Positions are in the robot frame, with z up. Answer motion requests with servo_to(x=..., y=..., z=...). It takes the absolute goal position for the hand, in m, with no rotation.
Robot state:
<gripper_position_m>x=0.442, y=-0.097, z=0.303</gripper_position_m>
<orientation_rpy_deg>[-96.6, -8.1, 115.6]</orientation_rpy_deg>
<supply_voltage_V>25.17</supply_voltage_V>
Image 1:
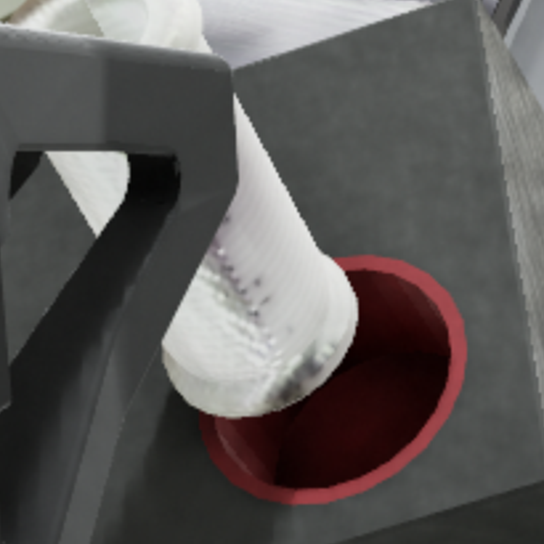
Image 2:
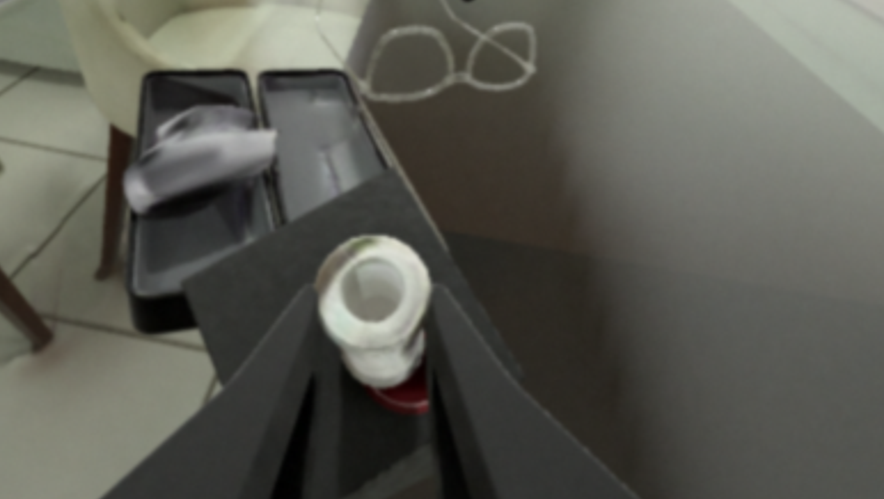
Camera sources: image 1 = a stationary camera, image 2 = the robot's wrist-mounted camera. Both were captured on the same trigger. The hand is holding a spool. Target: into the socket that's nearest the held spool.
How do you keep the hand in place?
servo_to(x=0.442, y=-0.097, z=0.303)
